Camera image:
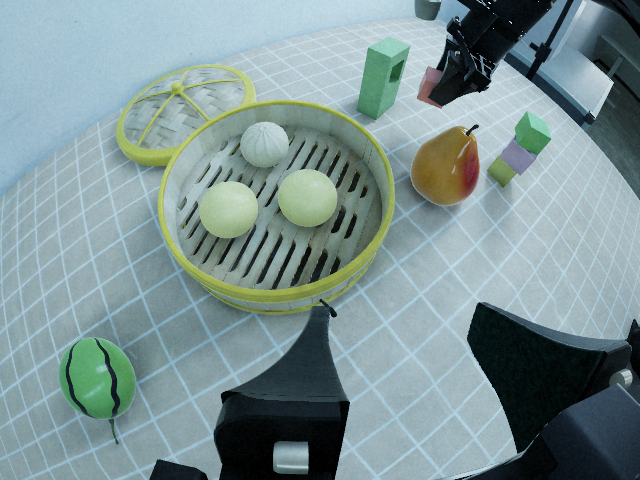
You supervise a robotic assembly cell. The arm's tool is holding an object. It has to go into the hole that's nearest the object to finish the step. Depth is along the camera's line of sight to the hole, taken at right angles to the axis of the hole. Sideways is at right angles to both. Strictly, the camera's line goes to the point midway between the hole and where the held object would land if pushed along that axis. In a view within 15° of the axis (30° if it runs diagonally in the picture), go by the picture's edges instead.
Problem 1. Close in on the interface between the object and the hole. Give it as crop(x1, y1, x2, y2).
crop(380, 20, 480, 120)
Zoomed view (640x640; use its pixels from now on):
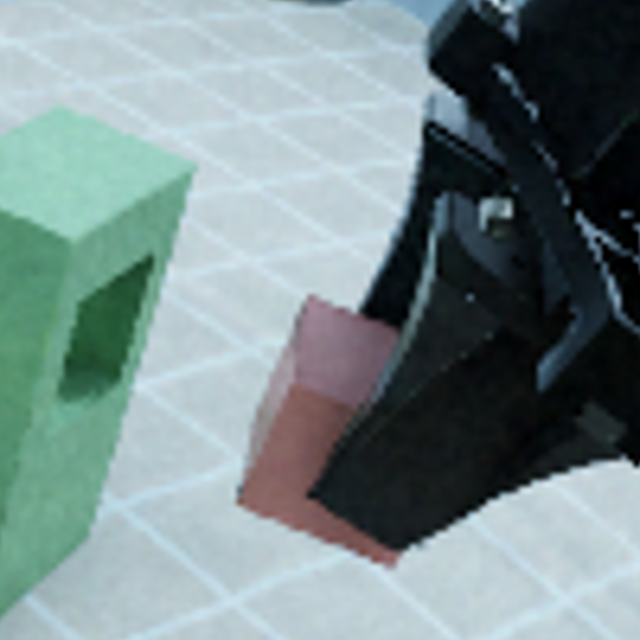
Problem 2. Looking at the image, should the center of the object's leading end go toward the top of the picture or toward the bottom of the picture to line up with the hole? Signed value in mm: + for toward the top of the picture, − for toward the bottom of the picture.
-6.1
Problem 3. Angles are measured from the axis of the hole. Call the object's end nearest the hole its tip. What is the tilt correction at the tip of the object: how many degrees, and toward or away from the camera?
18° away from the camera
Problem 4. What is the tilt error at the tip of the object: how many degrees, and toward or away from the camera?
18° toward the camera
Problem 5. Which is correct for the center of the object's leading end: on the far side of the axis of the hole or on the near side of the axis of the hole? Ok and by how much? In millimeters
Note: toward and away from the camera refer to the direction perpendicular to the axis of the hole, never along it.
Can't tell exactly from this view: somewhere between 14.0 mm to the near side and 5.0 mm to the far side. A closer look or another angle would help.
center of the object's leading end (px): (270, 397)
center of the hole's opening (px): (101, 344)
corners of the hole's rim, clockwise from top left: (79, 301), (157, 248), (119, 383), (43, 443)
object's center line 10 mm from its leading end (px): (318, 417)
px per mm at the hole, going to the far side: 1.5
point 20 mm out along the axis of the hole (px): (186, 387)
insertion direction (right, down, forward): [-0.79, -0.57, 0.23]
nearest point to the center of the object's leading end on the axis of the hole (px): (263, 427)
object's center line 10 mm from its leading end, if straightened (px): (315, 421)
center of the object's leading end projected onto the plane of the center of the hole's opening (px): (104, 314)
